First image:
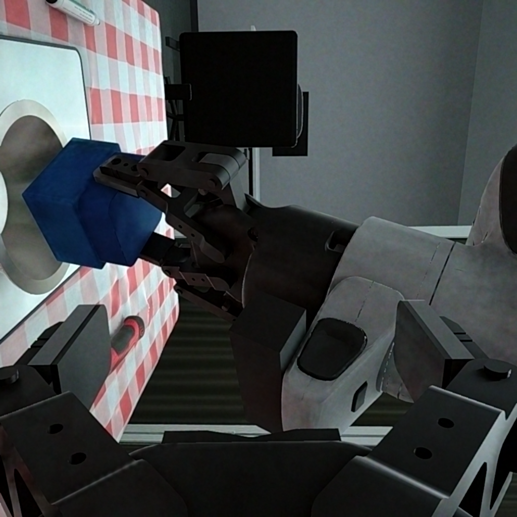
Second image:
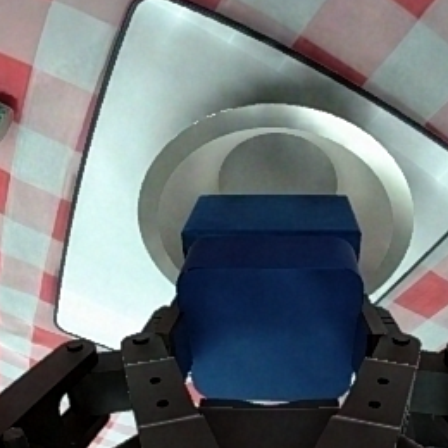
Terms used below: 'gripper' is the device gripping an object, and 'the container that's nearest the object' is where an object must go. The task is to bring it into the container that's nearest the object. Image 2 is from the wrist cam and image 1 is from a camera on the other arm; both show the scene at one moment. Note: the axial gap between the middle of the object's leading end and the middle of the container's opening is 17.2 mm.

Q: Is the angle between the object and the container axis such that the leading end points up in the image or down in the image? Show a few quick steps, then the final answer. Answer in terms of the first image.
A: Leading end at (64, 199)
50 mm back along its center line: (127, 210)
If it were straight, that would be at (133, 199)
The difference has a component of 10.4 px down in the image
At about 1.44 px/mm, that's 10.4 / 1.44 = 7.2 mm
Its rear end leans asin(7.2 / 50) = 8° that way, so its leading end points up in the image
So: up
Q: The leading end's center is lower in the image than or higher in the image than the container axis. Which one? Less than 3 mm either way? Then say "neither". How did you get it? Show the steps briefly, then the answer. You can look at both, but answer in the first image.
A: Leading end at (64, 199), container at (40, 199)
Gap along the axis ≈ 17.2 mm
Pushed straight in, it lands at (40, 199)
Its miss has a component of 0.3 px down in the image
Scale that way ≈ 1.41 px/mm
Offset = 0.3 / 1.41 = 0.2 mm
So: neither
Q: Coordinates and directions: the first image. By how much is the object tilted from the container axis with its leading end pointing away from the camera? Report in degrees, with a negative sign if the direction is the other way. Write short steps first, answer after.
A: If it were straight, the object would be seen about 66° from end-on
It's seen about 55° from end-on
Its rear end leans 66 - 55 = 11° closer to the camera, so its leading end points farther from the camera
So: 11
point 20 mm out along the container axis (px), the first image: (68, 199)
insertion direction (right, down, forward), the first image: [-1.00, 0.00, 0.04]
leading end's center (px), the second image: (273, 259)
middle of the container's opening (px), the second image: (274, 235)
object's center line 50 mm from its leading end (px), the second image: (270, 328)
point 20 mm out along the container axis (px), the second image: (272, 264)
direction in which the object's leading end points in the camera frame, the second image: [-0.01, -0.51, 0.86]
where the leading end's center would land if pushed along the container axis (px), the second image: (274, 234)
